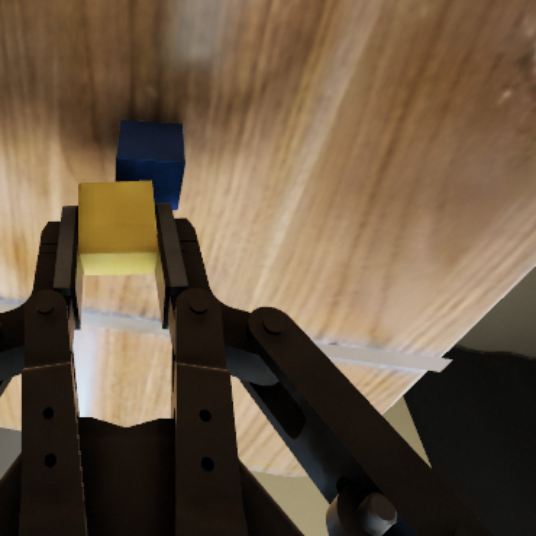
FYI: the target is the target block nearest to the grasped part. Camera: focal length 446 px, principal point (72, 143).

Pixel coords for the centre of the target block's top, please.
(147, 185)
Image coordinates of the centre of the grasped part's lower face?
(115, 196)
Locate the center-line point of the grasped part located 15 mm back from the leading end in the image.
(117, 235)
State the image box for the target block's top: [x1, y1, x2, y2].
[113, 157, 186, 211]
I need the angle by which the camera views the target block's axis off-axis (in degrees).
43
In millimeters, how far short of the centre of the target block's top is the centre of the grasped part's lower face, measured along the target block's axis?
7 mm
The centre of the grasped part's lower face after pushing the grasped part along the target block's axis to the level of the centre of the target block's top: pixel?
(116, 184)
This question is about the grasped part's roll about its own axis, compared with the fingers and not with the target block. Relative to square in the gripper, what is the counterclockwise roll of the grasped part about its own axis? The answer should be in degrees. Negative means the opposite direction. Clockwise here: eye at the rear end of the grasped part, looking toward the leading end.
0
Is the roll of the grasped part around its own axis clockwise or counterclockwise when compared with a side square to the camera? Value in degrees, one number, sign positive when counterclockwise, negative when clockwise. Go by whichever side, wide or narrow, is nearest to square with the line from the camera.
0
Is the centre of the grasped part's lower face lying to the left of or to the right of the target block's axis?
left
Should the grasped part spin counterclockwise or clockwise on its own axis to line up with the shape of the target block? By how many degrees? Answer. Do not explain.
2 degrees clockwise
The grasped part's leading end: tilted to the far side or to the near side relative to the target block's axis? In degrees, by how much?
20 degrees to the near side
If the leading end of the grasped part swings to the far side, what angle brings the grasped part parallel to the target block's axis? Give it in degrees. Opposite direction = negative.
20
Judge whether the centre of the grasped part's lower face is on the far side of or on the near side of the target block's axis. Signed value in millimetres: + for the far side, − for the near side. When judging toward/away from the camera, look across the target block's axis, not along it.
1
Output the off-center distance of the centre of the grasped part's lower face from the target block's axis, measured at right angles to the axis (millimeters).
12
